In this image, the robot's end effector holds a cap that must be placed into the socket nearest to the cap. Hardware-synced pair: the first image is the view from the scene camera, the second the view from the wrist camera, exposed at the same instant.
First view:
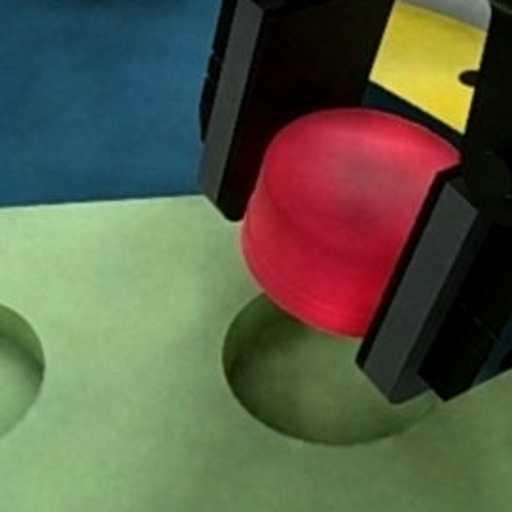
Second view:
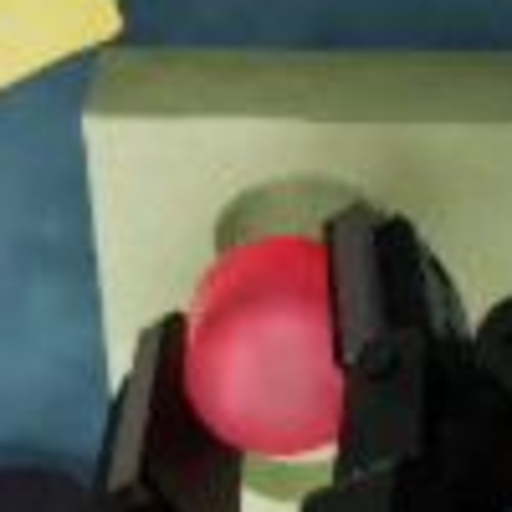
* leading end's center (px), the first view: x=348, y=254
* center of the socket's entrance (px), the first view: x=332, y=354
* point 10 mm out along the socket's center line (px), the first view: x=332, y=309
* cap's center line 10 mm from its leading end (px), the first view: x=367, y=204
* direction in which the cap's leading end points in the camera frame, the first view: [-0.11, 0.72, 0.69]
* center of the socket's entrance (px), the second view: x=303, y=243
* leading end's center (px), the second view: x=283, y=315
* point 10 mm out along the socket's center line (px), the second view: x=302, y=288
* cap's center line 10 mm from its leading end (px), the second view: x=282, y=356
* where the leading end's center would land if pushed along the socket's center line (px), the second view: x=285, y=233
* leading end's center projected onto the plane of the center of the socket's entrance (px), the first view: x=346, y=337
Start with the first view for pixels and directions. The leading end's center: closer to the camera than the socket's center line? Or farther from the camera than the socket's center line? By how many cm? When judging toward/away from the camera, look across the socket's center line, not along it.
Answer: 0.34 cm farther
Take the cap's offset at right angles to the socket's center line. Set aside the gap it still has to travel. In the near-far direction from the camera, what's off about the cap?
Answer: It's too far from the camera.
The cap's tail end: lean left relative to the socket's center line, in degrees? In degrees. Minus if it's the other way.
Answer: -14
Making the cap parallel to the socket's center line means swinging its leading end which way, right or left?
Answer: right
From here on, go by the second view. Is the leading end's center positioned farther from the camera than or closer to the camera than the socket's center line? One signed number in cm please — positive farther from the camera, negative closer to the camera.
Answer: -0.24
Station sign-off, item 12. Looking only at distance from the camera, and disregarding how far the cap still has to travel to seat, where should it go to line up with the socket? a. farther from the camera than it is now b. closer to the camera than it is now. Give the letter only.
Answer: a
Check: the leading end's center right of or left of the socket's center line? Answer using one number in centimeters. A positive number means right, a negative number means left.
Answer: -0.32
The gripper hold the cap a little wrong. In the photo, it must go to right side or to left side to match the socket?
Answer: Right side
